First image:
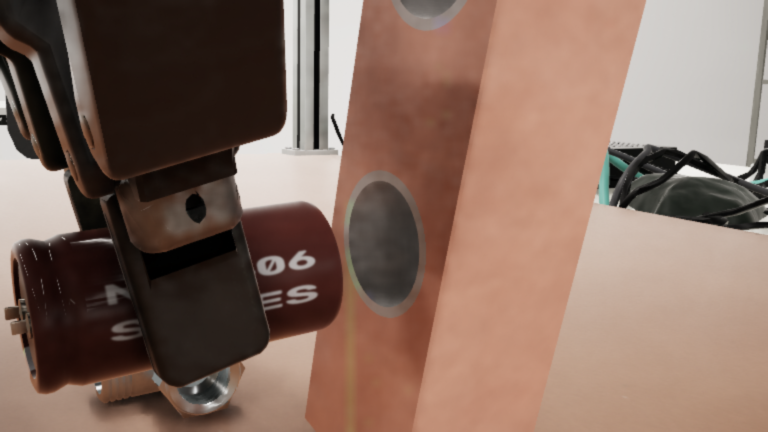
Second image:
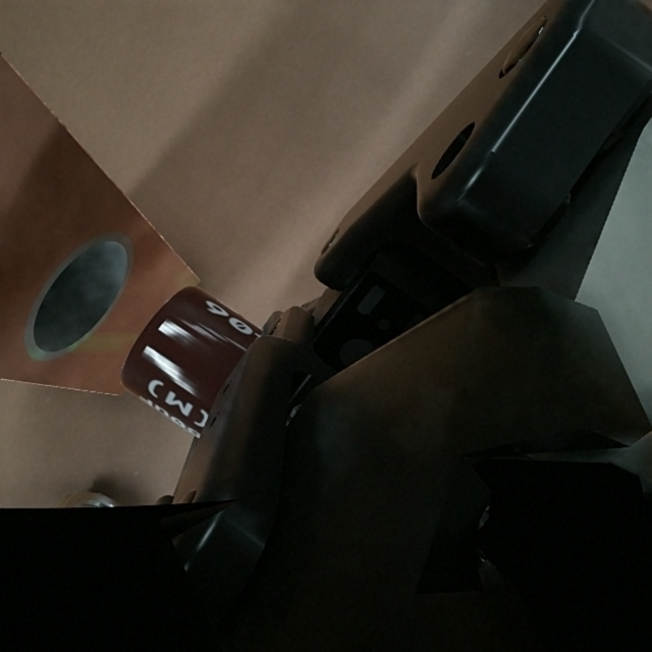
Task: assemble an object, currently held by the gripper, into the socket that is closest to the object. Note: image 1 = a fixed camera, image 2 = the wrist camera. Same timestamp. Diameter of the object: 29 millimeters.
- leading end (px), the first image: (314, 264)
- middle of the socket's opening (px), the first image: (381, 244)
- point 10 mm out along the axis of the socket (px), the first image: (345, 247)
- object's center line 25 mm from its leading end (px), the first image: (206, 284)
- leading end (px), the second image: (158, 333)
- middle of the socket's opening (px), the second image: (83, 297)
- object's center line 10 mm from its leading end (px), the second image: (193, 357)
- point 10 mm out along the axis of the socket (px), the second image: (118, 319)
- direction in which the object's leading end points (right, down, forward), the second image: [-0.83, -0.56, 0.01]
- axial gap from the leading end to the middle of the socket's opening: 18.9 mm
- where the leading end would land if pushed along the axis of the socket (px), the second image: (92, 292)
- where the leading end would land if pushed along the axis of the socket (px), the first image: (385, 256)

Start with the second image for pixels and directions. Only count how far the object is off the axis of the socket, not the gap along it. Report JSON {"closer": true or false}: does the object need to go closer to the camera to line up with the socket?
{"closer": true}

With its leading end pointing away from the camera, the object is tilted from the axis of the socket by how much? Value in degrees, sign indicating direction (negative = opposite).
-5

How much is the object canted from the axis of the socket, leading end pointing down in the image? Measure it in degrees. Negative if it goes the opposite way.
-1

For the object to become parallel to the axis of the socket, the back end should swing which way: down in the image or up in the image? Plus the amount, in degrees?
1 degree up

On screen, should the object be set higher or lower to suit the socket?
lower

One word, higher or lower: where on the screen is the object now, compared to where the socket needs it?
higher

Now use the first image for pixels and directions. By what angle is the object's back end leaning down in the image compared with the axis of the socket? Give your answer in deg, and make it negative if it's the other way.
+4

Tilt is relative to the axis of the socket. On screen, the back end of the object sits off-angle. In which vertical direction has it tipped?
Down
